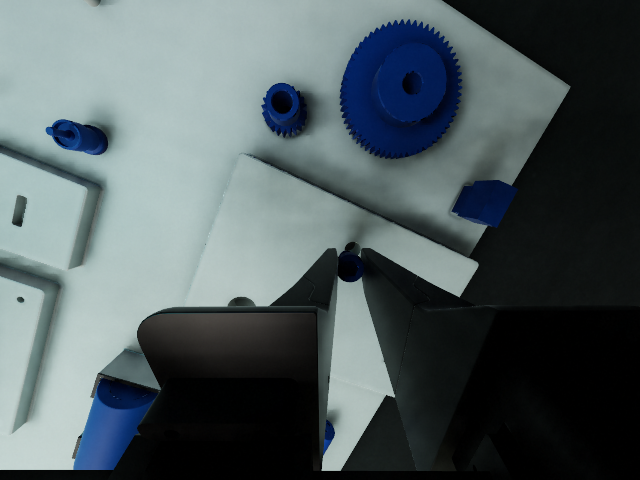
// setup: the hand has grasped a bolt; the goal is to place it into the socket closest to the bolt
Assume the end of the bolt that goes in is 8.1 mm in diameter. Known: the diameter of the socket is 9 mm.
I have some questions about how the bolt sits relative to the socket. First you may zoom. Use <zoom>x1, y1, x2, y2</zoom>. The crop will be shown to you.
<zoom>290, 210, 390, 310</zoom>
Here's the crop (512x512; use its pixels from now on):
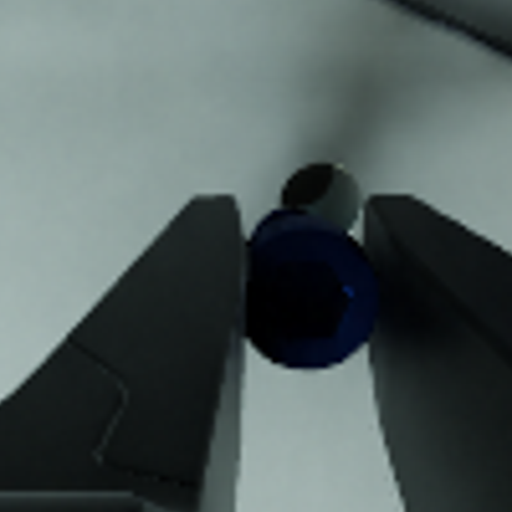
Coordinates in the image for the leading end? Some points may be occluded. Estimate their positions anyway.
(287, 243)
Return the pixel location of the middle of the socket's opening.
(321, 203)
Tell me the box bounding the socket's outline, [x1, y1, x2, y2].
[280, 163, 361, 242]
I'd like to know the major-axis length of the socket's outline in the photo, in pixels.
82
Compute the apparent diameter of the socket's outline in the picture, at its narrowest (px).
77
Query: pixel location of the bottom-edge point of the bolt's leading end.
(286, 280)
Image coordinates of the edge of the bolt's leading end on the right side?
(325, 243)
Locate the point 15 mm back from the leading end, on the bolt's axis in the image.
(296, 270)
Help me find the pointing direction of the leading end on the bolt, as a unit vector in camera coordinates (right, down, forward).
[0.05, -0.10, 0.99]
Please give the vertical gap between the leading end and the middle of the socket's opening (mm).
1
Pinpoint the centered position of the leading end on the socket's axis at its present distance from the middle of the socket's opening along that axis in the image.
(323, 205)
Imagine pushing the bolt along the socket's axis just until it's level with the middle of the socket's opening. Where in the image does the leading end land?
(285, 241)
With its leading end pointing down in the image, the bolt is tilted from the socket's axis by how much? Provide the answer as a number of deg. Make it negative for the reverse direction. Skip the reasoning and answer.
7
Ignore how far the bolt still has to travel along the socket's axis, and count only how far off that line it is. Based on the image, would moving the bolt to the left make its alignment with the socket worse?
Yes
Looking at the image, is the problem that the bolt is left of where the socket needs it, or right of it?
It's left of it.
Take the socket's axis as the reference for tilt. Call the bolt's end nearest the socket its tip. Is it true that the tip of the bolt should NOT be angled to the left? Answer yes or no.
no
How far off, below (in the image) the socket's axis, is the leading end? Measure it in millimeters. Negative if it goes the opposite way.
4
